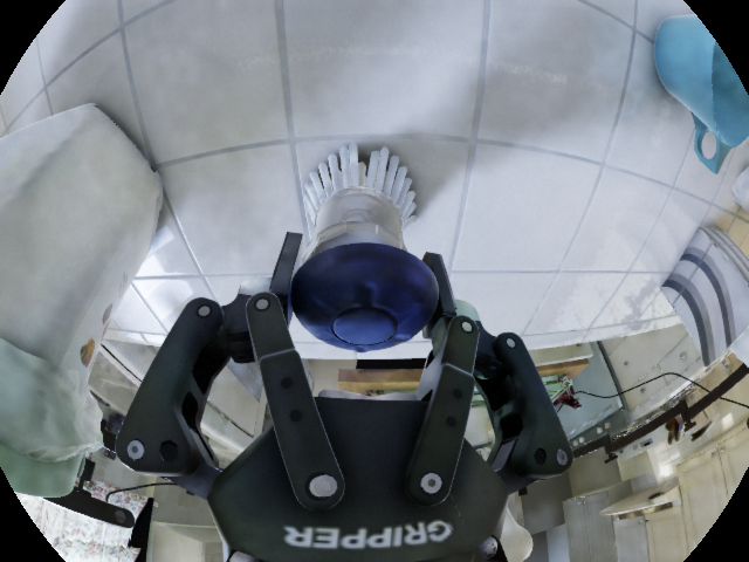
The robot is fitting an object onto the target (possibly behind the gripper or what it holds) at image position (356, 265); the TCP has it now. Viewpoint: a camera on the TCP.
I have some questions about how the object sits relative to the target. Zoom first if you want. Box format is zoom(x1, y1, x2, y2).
zoom(280, 140, 510, 370)
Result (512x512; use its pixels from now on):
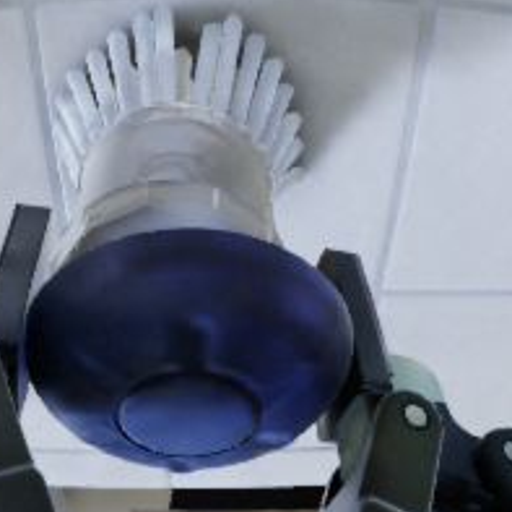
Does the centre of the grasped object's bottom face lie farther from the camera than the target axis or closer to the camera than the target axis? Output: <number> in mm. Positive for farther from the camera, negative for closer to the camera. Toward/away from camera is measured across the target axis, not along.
-7.6
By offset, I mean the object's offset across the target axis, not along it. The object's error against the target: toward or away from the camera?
Toward
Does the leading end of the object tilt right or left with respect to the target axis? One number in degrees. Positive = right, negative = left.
-1.0
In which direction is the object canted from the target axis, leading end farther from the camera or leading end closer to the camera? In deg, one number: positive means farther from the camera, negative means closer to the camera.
-0.6
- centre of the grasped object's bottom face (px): (187, 355)
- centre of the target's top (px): (171, 279)
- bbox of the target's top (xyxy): [56, 181, 289, 357]
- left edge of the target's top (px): (54, 275)
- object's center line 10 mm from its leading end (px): (188, 400)
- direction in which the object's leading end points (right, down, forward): [-0.03, -0.71, 0.70]
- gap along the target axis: 28.5 mm
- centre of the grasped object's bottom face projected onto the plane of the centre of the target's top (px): (190, 253)
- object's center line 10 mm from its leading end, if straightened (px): (187, 399)
